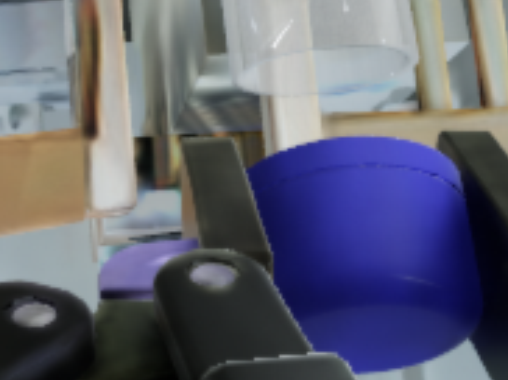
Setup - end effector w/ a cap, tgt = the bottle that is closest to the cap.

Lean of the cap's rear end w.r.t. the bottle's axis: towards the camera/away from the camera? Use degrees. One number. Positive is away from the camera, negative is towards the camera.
-17
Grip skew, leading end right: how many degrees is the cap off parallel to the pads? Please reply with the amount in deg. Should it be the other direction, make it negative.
0
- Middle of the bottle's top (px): (324, 71)
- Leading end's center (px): (342, 192)
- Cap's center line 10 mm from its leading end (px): (353, 263)
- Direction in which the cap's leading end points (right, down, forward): [-0.01, -0.79, 0.62]
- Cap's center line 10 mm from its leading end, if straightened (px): (354, 270)
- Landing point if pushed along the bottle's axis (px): (324, 71)
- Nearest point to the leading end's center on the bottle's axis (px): (342, 191)
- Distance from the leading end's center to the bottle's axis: 0.3 mm
